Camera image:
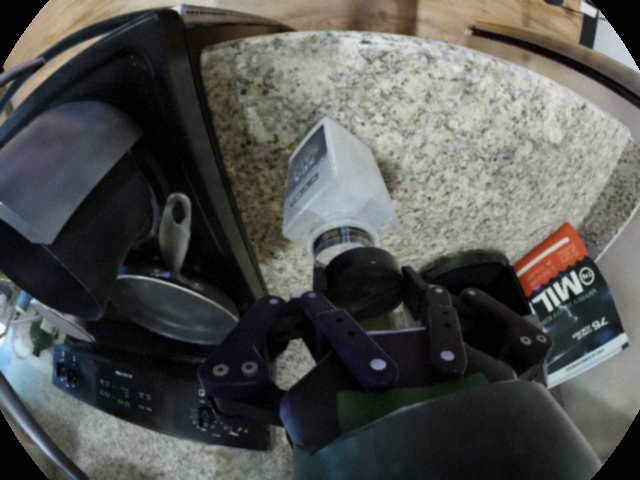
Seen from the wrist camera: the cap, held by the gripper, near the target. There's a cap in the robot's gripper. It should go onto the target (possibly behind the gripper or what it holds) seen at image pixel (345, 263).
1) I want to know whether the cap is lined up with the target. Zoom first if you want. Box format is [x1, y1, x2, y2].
[290, 200, 470, 380]
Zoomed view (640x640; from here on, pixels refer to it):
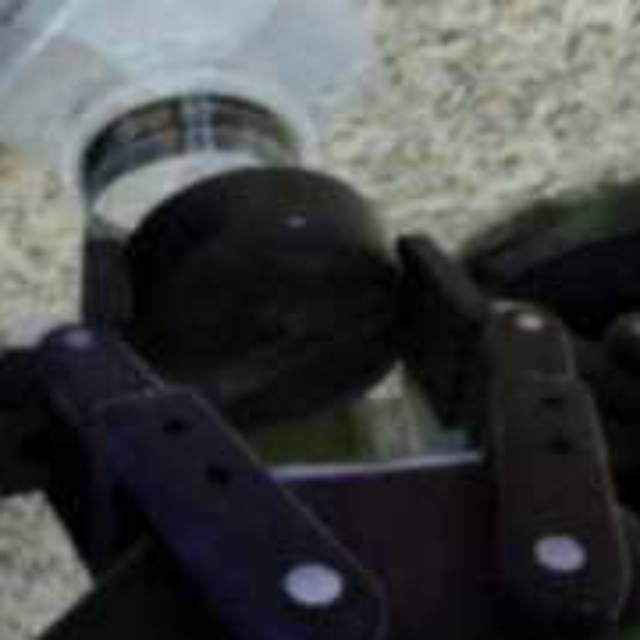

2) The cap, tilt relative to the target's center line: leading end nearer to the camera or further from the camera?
Further

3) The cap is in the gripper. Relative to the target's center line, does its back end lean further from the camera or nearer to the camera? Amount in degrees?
13.2 degrees nearer

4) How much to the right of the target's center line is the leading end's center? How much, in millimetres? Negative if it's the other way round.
9.9

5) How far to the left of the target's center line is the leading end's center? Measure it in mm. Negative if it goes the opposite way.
-9.9
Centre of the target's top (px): (198, 226)
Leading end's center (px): (255, 274)
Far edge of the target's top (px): (209, 288)
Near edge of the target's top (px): (183, 149)
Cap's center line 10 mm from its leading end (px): (262, 311)
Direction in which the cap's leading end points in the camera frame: [-0.01, -0.58, 0.82]
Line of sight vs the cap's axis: 44.9 degrees
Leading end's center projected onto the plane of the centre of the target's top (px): (247, 224)
